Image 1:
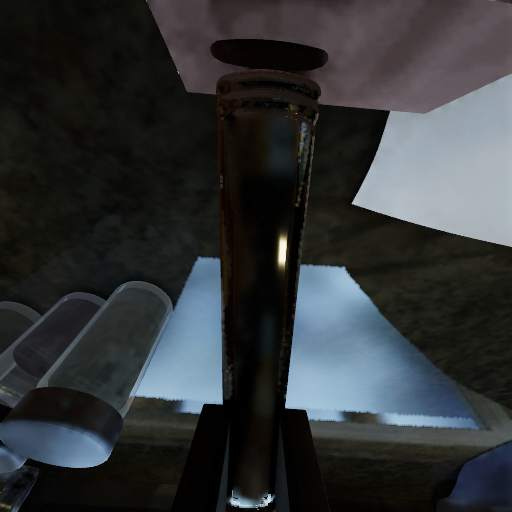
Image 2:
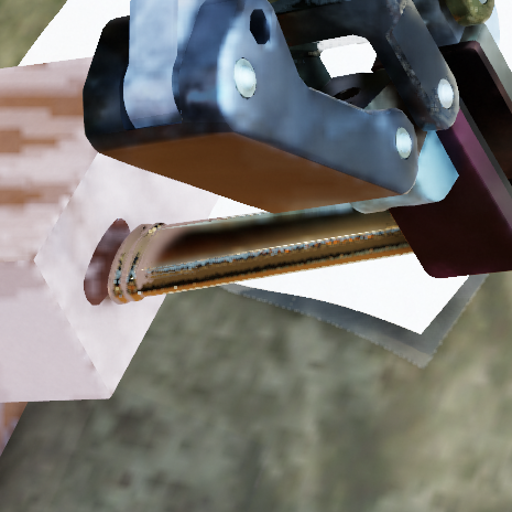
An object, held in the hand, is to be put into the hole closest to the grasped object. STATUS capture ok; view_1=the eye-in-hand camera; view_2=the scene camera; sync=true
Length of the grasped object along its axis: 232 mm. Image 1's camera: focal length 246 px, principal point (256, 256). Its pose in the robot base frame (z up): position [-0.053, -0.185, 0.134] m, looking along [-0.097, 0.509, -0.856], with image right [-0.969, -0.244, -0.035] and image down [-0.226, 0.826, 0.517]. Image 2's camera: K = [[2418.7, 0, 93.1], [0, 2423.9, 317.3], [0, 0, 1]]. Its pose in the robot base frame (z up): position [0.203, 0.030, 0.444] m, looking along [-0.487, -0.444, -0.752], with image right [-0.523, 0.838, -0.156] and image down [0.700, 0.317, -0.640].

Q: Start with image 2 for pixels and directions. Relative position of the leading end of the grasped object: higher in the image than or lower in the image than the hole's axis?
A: lower

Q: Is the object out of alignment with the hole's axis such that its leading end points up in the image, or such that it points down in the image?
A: down

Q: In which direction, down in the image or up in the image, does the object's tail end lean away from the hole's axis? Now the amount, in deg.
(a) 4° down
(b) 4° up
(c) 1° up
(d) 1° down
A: b

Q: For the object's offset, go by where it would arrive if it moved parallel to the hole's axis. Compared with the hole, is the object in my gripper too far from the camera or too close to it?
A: It's too far from the camera.

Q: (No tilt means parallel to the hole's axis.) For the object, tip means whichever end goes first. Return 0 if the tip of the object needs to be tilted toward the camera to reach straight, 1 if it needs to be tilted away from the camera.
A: 0

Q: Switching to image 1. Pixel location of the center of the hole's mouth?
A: (269, 56)

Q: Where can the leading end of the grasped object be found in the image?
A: (269, 76)

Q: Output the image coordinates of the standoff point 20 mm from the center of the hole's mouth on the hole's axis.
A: (263, 165)

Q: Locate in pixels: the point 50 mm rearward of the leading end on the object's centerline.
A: (258, 313)

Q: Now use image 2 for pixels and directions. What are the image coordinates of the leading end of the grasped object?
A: (122, 265)

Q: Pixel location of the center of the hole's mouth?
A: (107, 261)

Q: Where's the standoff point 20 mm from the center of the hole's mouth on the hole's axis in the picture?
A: (189, 255)

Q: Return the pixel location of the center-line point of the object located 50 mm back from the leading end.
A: (328, 235)

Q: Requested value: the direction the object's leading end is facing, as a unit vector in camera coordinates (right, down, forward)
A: [-0.79, 0.11, 0.60]

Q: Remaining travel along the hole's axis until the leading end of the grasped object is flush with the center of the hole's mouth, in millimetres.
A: 3 mm

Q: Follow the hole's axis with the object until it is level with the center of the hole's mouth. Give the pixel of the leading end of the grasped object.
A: (111, 266)

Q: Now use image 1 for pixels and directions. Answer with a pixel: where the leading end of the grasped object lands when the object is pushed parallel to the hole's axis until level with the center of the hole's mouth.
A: (270, 61)

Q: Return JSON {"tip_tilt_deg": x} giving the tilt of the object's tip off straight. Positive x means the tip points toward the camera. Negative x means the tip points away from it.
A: {"tip_tilt_deg": -4}

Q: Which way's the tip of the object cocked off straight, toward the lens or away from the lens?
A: Away
